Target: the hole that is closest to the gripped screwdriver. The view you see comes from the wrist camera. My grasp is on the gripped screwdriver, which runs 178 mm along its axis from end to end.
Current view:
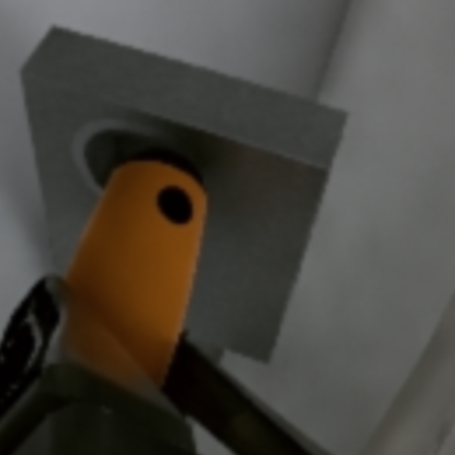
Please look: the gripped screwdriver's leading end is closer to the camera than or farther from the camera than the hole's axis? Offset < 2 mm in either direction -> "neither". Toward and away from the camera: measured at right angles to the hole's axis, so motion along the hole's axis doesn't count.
closer
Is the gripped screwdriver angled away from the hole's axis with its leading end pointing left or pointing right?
left
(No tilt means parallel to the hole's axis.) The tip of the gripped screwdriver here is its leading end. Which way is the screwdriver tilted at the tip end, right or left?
Left
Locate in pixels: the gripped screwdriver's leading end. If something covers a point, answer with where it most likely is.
(165,171)
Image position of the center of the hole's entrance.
(138,172)
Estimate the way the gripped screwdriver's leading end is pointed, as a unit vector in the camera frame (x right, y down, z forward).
[0.26, -0.79, 0.56]
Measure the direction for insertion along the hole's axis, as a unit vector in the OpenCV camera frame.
[0.38, -0.75, 0.54]
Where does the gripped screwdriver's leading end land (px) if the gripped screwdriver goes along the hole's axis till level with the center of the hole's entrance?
(167,166)
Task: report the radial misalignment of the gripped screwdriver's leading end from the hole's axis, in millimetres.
9.5
